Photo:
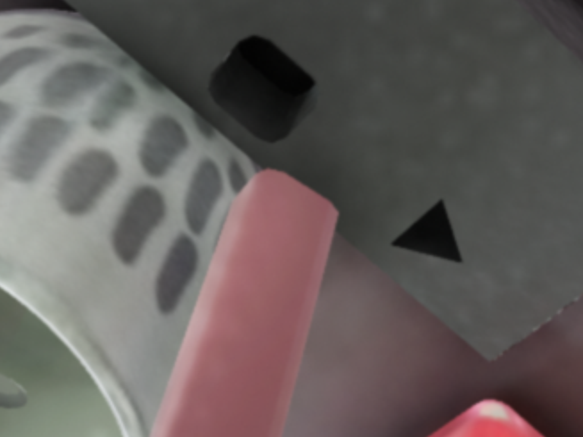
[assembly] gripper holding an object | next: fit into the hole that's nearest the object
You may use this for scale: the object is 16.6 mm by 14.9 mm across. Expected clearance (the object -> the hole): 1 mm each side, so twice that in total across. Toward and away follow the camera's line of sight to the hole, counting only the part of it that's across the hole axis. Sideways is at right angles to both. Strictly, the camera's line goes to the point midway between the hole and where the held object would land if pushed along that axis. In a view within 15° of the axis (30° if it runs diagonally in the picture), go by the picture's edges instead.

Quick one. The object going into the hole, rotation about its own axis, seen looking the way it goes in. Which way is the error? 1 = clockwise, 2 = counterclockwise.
2
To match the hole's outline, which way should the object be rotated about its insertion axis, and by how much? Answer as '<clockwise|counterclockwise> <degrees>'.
clockwise 4.8
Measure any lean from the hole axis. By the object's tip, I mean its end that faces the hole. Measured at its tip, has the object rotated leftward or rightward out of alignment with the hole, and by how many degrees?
Leftward, 5.4°
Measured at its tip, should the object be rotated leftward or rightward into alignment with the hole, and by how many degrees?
Rightward, 5.4°
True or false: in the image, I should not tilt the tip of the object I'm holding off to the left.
True
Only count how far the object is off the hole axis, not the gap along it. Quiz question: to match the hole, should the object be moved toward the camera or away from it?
Toward it
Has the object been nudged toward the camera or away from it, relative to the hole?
Away from it
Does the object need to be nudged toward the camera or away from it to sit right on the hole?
Toward it
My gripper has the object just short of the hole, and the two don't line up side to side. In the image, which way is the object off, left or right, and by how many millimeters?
Right, 13.2 mm
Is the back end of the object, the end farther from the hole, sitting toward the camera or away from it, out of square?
Away from it
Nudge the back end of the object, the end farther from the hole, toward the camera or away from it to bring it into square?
Toward the camera
